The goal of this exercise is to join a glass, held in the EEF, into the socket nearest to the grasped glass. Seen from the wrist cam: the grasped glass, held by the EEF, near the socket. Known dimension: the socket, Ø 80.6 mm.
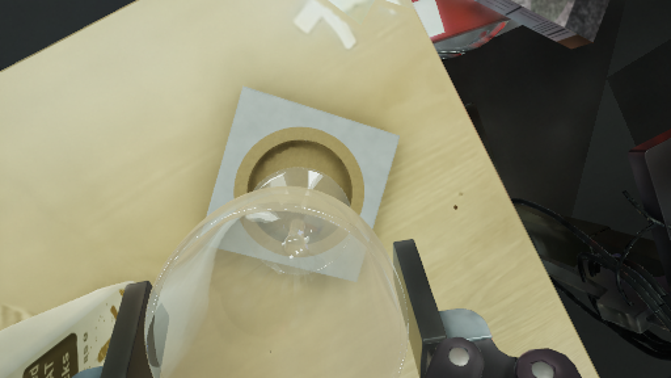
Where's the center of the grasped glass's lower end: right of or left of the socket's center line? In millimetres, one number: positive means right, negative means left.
-3
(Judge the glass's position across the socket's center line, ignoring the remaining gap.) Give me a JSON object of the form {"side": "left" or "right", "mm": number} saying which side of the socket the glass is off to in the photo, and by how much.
{"side": "left", "mm": 3}
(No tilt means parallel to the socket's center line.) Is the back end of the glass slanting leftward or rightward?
It slants leftward.
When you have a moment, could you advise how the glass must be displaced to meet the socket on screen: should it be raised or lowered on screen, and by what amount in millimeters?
Raised, 20 mm
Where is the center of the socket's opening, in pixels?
(300, 192)
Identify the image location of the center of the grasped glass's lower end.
(298, 221)
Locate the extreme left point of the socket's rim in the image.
(246, 193)
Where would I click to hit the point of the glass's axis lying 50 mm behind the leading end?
(295, 234)
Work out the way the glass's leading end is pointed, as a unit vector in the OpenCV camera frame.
[-0.05, -0.09, 0.99]
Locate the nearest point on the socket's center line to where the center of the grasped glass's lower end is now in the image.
(302, 194)
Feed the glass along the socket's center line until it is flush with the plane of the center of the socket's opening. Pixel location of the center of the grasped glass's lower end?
(296, 218)
